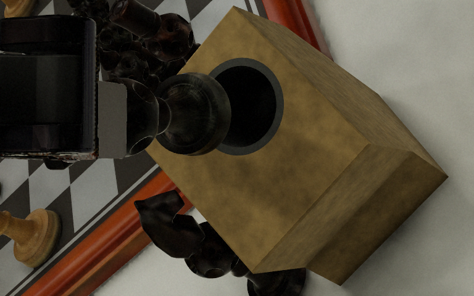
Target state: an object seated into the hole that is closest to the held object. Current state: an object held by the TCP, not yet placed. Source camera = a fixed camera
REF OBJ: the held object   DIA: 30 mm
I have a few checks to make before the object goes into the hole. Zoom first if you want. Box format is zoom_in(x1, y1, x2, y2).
zoom_in(50, 10, 310, 270)
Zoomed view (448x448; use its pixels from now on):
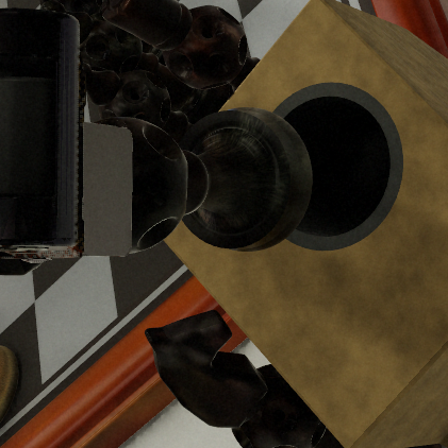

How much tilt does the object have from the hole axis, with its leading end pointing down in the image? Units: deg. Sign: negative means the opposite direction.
-5.1

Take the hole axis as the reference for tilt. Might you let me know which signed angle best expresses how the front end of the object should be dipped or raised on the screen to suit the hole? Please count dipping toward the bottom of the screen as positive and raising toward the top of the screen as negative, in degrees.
+5.1°

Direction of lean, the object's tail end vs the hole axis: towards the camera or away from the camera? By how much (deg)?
Towards, 1.4°
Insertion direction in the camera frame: [0.46, 0.06, 0.89]
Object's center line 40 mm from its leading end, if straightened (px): (145, 160)
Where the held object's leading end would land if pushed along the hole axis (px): (313, 190)
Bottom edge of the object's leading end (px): (240, 250)

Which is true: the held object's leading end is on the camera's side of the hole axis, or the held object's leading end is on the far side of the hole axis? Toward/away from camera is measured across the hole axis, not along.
Far side

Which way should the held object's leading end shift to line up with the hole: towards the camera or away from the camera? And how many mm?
Towards, 2.0 mm
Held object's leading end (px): (250, 179)
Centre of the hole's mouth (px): (326, 166)
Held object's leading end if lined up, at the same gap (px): (264, 153)
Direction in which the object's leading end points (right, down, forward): [0.45, -0.03, 0.89]
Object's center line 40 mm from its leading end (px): (146, 180)
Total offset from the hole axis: 6.2 mm
